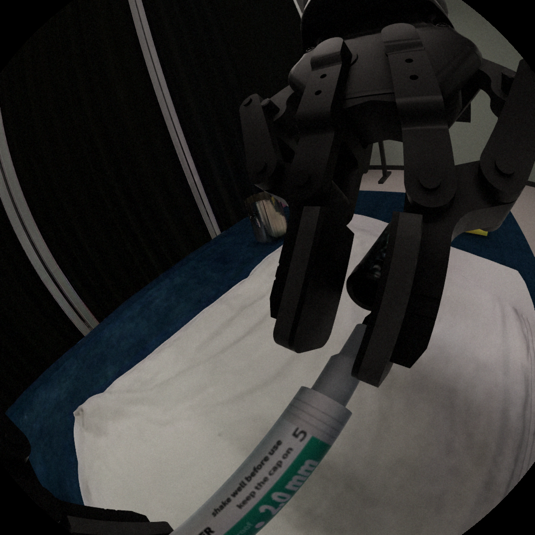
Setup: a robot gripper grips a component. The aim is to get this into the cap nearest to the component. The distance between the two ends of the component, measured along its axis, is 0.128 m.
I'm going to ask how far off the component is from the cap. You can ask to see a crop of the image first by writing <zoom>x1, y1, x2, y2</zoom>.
<zoom>290, 250, 440, 400</zoom>
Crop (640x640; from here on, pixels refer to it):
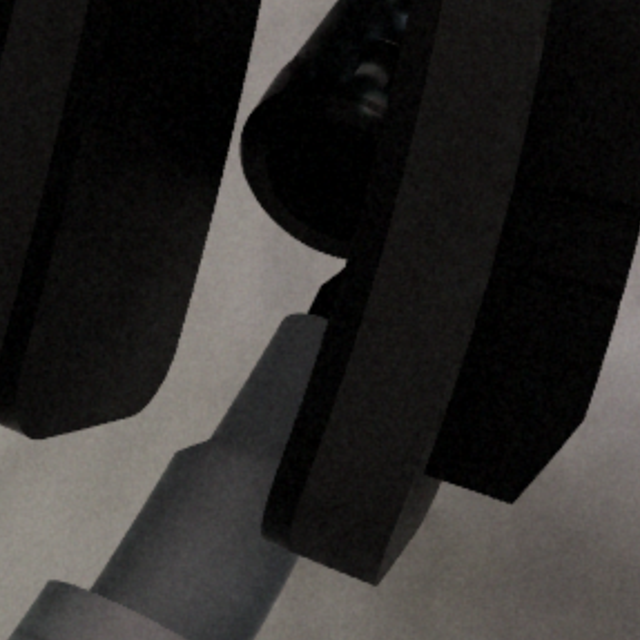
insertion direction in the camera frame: [0.63, -0.56, 0.54]
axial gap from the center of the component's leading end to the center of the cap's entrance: 1 mm
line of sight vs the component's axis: 58°
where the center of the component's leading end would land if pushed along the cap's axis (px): [358, 261]
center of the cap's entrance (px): [336, 182]
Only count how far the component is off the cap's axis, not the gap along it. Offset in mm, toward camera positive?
-7 mm
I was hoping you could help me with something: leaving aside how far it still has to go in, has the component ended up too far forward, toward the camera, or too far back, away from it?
back
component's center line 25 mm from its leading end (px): [205, 560]
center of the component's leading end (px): [354, 271]
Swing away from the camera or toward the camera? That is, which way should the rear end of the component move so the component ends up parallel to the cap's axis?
toward
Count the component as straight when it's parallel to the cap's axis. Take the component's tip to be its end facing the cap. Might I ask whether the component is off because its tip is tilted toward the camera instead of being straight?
Yes
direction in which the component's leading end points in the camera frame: [0.58, -0.67, 0.46]
